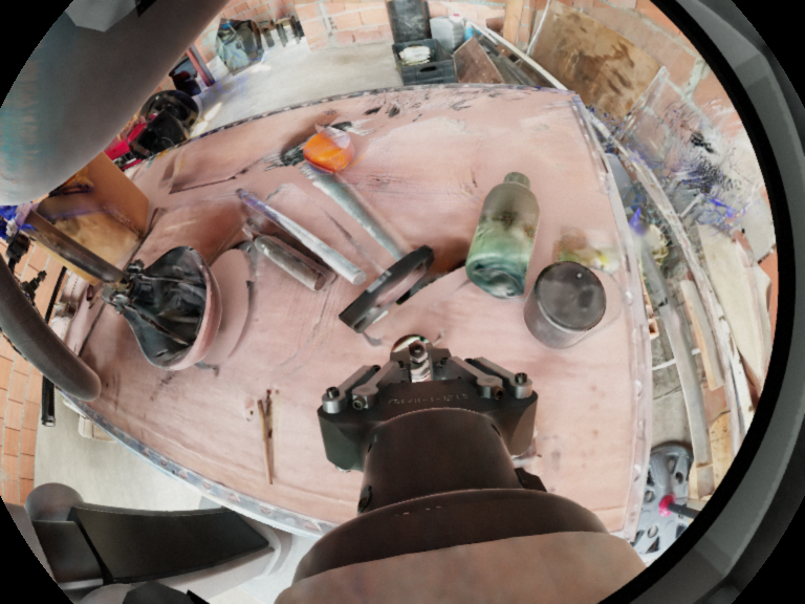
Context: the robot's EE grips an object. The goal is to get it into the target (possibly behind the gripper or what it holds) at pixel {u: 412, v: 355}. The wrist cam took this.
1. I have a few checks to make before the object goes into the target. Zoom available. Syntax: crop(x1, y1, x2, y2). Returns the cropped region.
crop(370, 320, 480, 430)
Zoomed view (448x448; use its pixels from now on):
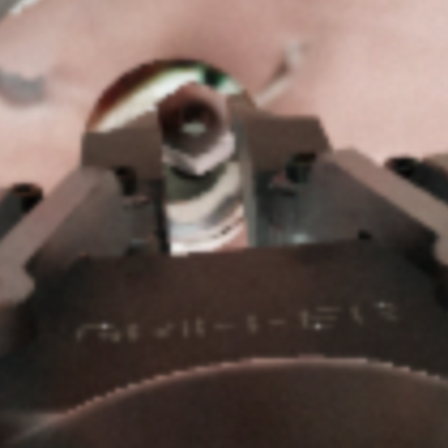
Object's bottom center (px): (194, 138)
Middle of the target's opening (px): (172, 144)
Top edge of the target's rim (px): (172, 84)
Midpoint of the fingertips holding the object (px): (192, 114)
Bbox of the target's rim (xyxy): [111, 84, 234, 204]
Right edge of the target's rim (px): (234, 141)
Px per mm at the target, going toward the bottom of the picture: 4.7
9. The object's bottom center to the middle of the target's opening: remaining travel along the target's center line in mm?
Unclear from nearly end-on: probably 1 to 28 mm. A side view would help.
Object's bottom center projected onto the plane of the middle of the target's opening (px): (202, 159)
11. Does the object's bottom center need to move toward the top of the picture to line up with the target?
Yes
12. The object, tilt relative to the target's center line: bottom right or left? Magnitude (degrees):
Left, 6 deg
